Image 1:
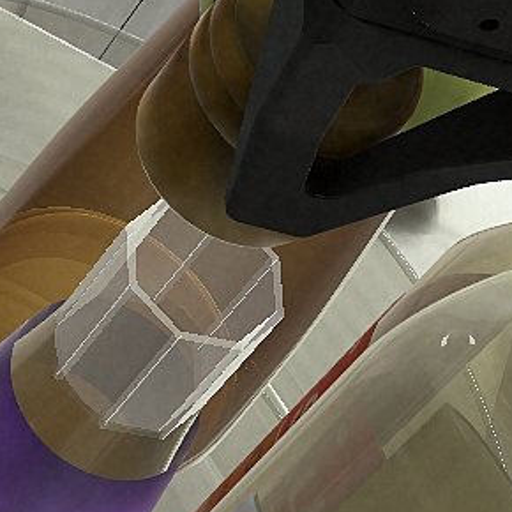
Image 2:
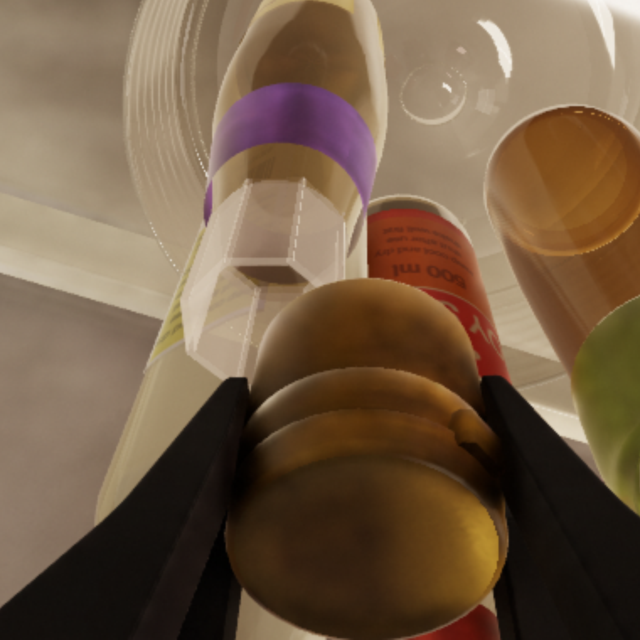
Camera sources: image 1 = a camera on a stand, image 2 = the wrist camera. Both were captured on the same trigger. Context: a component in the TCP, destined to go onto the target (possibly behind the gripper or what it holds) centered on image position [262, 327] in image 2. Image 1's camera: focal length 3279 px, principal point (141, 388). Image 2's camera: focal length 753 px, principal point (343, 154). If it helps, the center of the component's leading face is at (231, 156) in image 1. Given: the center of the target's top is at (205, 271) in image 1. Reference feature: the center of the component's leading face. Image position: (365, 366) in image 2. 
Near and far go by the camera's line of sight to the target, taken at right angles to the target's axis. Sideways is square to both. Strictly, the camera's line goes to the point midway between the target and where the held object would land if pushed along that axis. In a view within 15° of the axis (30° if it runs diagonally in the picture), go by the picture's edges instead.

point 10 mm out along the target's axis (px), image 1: (233, 238)
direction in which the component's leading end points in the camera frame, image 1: [-0.41, 0.46, 0.79]
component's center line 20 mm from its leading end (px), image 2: (365, 466)
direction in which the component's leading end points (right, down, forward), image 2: [0.03, -0.41, 0.91]
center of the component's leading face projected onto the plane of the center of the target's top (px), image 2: (365, 335)
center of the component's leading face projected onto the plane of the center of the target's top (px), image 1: (210, 182)

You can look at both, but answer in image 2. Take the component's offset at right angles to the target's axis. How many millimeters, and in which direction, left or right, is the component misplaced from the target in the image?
17 mm, right

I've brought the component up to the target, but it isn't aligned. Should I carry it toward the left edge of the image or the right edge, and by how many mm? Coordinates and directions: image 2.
The left edge, 17 mm
